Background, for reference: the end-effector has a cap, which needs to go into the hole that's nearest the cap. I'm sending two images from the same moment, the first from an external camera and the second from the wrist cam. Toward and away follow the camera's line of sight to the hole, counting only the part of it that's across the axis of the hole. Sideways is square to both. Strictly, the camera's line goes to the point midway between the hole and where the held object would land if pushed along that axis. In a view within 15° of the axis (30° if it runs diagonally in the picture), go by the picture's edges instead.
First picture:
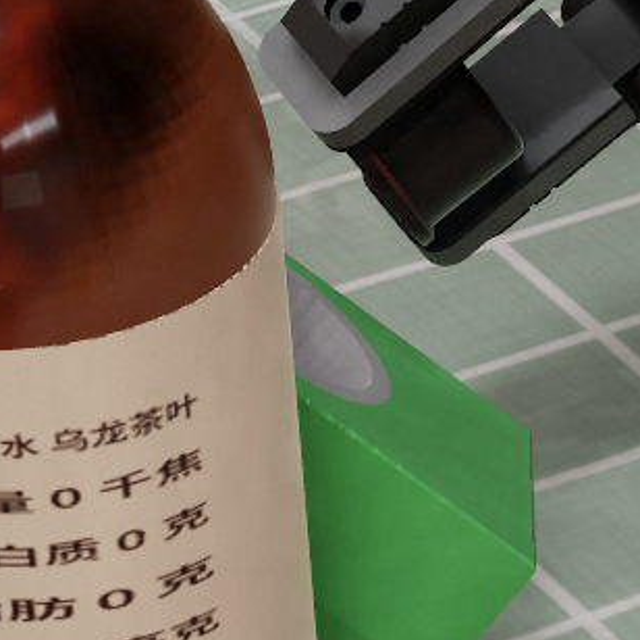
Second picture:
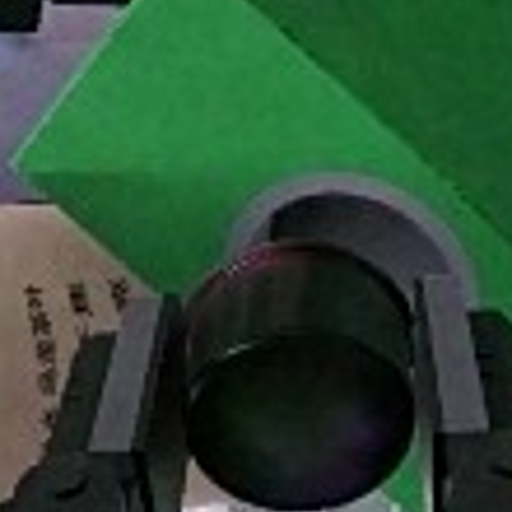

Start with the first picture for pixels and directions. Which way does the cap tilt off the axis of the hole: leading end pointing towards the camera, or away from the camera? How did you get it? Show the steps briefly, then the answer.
If it were straight, the cap would be seen about 76° from end-on
It's seen about 89° from end-on
Its rear end leans 89 - 76 = 13° away from the camera, so its leading end points towards the camera
So: Towards
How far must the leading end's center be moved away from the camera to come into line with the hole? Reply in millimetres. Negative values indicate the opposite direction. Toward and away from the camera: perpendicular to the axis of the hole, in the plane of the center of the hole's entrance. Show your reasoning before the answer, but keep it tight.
The first picture: leading end at (352, 157), hole at (277, 308)
The second picture: leading end at (297, 339), hole at (348, 292)
Let g be the gap along the axis, d the offset away from the first picture's camera, and s the offset to the right in the first picture
s ≈ -5.2 mm
In the first picture it looks 24.1 mm out along the axis: 0.96 g + 0.29 d = 24.1
In the second picture it looks 9.3 mm out along the axis: 0.58 g - 0.74 d + 0.35 s = 9.3
Solving: g = 24.0 mm, d = 3.8 mm
So: -3.8
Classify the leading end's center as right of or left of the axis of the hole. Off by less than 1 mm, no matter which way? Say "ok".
Left
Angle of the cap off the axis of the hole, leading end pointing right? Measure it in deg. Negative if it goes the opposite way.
-12
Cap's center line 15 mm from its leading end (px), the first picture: (432, 93)
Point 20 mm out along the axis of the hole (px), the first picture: (359, 206)
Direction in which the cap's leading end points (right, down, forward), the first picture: [-0.77, 0.62, 0.11]
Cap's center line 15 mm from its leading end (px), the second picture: (298, 404)
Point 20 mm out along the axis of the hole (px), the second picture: (310, 361)
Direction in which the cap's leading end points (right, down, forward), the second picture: [0.01, -0.59, 0.80]
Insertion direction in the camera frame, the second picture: [0.32, -0.56, 0.77]
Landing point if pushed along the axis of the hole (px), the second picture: (345, 257)
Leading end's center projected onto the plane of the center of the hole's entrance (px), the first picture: (254, 280)
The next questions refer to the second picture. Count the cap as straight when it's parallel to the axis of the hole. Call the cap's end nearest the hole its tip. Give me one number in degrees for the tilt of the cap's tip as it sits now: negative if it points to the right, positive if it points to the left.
+17°
